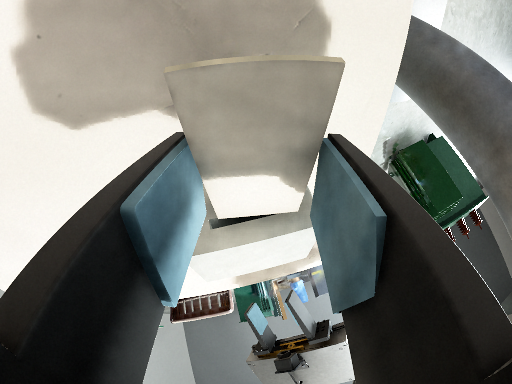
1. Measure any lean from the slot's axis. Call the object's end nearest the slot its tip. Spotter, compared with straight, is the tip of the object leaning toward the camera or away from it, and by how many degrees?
Away from the camera, 5.2°

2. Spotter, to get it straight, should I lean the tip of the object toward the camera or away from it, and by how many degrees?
Toward the camera, 5.2°

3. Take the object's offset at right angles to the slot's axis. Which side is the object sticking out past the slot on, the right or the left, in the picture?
right

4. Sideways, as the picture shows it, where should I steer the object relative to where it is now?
Further left

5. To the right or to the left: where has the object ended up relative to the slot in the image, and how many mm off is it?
To the right, 3.7 mm

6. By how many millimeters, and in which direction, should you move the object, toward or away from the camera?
1.4 mm away from the camera

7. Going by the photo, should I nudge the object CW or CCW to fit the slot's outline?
Nudge it 8.9° CCW.

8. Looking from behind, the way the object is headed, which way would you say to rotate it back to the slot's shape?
Counterclockwise.

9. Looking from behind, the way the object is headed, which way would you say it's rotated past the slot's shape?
Clockwise.

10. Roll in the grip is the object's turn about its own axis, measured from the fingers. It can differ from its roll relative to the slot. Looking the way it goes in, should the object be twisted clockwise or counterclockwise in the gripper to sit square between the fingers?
It should be twisted clockwise in the gripper.
